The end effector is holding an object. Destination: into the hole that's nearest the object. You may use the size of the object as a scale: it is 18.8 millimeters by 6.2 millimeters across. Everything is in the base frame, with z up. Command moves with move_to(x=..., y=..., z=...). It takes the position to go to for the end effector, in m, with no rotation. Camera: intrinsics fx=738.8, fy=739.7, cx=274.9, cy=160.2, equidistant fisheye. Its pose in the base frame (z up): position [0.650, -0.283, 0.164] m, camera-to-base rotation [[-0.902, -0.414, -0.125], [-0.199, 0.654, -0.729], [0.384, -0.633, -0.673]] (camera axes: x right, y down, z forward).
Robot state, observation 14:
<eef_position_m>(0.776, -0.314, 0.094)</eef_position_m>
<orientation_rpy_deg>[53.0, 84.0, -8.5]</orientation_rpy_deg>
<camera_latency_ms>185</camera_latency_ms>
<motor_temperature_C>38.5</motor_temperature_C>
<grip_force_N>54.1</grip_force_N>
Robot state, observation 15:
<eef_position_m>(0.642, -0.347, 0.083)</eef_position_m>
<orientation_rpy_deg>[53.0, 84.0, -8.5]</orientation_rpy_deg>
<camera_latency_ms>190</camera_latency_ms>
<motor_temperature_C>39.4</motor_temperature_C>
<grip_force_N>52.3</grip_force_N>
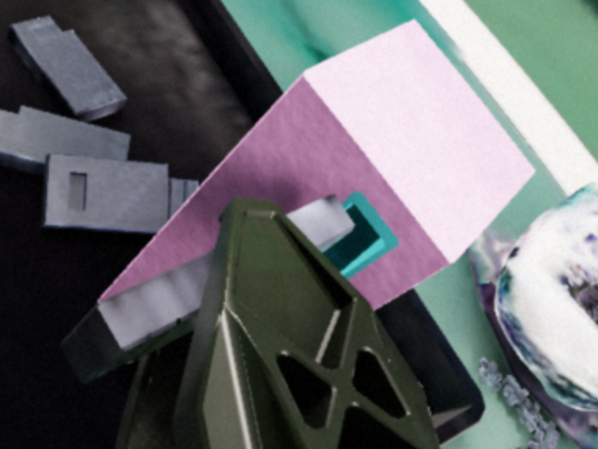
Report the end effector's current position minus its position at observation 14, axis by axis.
(-0.134, -0.033, -0.011)

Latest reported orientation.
[53.0, 84.0, -8.5]
